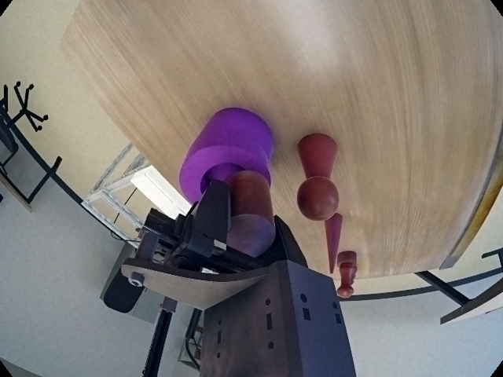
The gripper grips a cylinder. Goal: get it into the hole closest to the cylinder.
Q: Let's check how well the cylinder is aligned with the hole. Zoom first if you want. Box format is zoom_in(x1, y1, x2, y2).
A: zoom_in(180, 140, 320, 280)
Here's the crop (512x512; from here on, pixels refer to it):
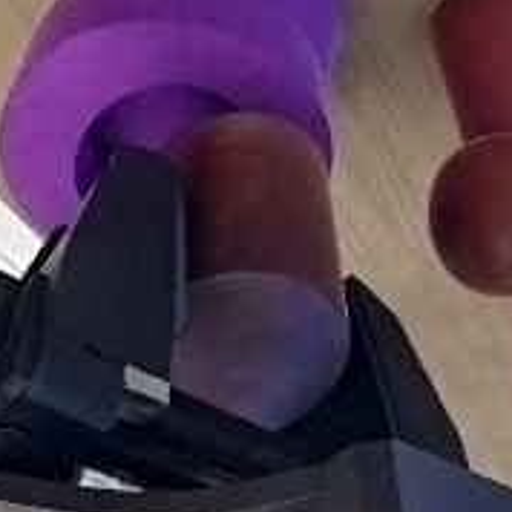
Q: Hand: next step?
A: Swing the cylinder's rear end 5° away from the camera, pivoting on its leading end. Shift the cylinder 13.0 mm left and 3.6 mm away from the camera. Then push it straight in.
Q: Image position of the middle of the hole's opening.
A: (162, 168)
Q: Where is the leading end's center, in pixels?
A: (228, 203)
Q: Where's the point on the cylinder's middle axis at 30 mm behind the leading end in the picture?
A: (226, 323)
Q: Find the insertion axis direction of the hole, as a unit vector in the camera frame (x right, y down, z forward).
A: [-0.03, -0.66, 0.75]
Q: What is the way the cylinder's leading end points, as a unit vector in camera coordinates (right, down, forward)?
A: [-0.02, -0.60, 0.80]
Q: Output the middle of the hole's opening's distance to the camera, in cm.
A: 15.5 cm
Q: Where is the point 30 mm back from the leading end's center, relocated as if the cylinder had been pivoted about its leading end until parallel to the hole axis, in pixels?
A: (228, 333)
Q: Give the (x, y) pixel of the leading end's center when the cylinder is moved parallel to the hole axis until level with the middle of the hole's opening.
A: (228, 157)
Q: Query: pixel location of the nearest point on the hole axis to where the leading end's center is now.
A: (158, 213)
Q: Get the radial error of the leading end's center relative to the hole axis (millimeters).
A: 13.5 mm
